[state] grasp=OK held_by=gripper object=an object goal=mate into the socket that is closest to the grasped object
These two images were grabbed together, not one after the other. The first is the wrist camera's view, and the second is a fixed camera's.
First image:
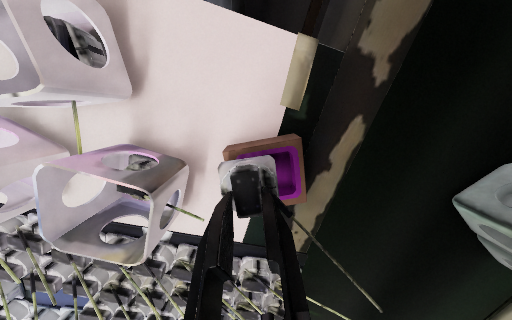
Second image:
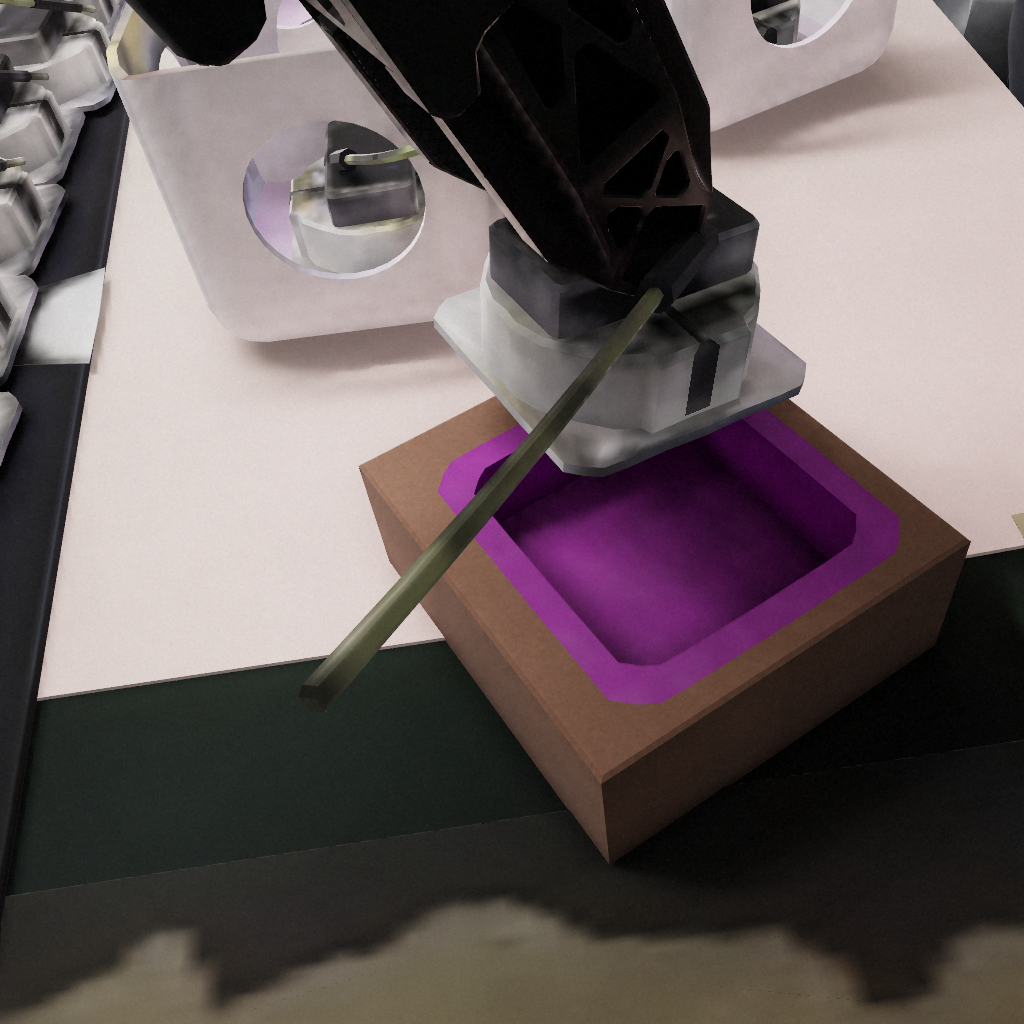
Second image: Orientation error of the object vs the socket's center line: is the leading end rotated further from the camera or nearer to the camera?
Nearer

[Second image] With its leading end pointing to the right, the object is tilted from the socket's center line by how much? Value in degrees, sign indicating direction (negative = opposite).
-6

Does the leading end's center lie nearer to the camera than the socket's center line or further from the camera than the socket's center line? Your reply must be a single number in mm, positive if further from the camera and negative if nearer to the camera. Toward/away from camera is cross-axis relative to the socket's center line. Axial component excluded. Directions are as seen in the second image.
19.3

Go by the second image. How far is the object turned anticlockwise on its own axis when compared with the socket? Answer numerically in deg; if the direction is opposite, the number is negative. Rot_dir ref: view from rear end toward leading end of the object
-2

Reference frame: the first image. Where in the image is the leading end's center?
(249, 183)

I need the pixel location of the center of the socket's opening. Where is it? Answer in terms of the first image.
(269, 177)

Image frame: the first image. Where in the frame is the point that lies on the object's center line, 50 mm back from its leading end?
(245, 212)

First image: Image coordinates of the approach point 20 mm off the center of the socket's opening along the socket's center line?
(271, 186)

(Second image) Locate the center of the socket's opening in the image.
(658, 503)

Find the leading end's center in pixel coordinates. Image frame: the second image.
(613, 355)

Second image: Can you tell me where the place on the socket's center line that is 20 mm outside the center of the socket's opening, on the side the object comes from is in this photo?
(657, 421)

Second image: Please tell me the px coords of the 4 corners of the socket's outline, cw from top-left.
(460, 479), (676, 364), (876, 530), (634, 683)

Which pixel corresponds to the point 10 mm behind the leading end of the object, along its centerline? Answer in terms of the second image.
(617, 307)

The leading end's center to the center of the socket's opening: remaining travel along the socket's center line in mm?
17.3 mm

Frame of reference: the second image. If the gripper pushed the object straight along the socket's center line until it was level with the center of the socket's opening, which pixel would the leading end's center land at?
(617, 426)

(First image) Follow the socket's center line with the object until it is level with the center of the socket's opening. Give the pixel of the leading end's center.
(249, 175)
